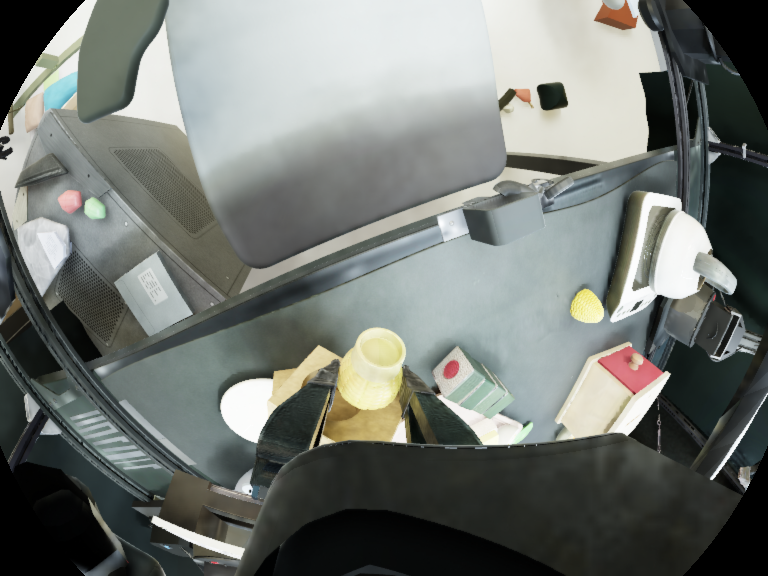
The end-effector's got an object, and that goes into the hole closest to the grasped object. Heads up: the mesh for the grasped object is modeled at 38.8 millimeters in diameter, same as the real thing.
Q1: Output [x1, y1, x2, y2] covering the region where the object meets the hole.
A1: [240, 270, 420, 450]
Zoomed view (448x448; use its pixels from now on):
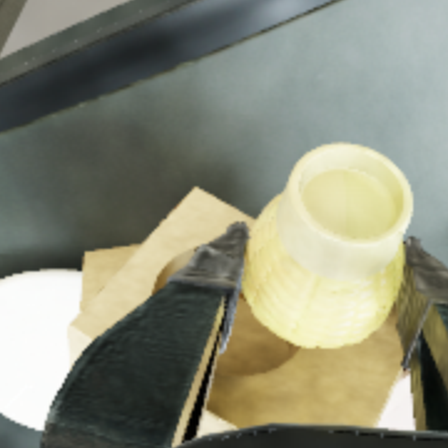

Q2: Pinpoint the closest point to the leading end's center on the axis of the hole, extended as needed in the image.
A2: (238, 281)

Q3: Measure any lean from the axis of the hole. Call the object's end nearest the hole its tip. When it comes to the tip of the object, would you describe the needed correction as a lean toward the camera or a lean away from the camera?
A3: Toward

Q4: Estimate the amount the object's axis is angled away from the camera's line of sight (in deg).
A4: 30°

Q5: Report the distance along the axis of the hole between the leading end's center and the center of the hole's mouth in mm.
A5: 11.0 mm

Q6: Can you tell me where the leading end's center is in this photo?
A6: (316, 280)

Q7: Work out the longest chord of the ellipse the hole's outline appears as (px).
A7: 161 px

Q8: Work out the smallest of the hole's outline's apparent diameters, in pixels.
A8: 129 px

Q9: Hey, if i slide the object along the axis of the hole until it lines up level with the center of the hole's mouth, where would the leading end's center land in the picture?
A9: (306, 304)

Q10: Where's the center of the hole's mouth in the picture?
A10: (231, 306)

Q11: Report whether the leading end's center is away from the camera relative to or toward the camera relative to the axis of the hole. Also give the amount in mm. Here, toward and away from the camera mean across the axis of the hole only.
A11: Away, 8.5 mm

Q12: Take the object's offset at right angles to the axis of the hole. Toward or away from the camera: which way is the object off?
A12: Away from the camera

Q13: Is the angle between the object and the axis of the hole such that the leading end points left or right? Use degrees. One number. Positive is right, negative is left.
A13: 1

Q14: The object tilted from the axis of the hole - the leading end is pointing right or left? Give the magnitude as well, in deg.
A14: Right, 1°

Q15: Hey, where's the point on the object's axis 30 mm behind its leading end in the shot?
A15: (342, 215)

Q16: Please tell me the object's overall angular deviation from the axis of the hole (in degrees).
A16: 9°
